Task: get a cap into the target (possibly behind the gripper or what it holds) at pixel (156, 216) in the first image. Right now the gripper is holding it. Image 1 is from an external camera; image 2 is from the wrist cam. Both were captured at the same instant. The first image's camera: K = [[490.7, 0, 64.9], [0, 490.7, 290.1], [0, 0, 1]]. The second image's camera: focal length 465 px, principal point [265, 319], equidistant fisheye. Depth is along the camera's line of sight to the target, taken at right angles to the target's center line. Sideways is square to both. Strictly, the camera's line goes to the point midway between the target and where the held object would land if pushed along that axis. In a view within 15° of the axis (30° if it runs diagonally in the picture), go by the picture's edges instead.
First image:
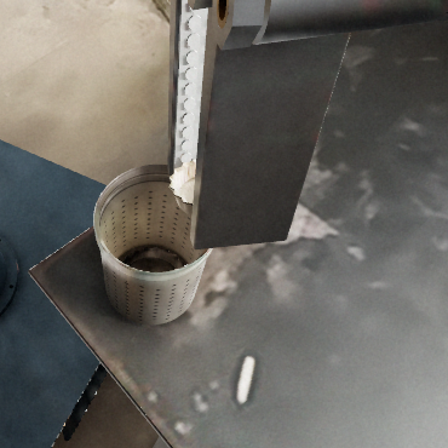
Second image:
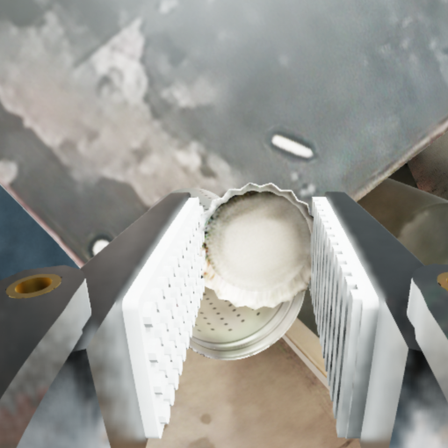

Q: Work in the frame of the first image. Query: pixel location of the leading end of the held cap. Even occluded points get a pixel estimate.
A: [221, 198]

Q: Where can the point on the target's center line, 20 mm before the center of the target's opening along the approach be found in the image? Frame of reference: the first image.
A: [159, 178]

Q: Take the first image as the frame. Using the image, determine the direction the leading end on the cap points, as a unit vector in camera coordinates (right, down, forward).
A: [0.13, 0.71, 0.69]

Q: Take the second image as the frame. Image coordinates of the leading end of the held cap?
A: [257, 240]

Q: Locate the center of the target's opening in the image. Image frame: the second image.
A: [241, 297]

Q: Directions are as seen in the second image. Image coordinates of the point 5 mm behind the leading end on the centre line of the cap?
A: [257, 248]

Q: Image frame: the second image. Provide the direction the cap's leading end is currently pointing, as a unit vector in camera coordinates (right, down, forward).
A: [0.00, -0.49, 0.87]

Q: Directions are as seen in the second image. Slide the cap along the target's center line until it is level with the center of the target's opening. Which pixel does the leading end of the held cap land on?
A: [245, 230]

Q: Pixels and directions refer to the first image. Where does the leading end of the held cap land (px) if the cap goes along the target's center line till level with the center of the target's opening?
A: [217, 212]

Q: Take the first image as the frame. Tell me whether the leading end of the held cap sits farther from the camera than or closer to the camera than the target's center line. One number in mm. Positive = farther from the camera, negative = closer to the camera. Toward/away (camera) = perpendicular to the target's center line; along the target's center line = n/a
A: 5

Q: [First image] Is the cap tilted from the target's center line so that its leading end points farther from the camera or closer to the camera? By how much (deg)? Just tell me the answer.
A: Closer, 23°

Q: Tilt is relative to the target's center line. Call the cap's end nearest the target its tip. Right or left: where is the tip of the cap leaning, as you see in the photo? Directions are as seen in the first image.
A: right

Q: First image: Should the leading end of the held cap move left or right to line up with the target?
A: Left

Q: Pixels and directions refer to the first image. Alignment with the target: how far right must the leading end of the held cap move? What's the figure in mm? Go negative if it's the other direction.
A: -17

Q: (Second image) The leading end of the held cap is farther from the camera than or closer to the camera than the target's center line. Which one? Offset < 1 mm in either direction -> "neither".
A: Closer
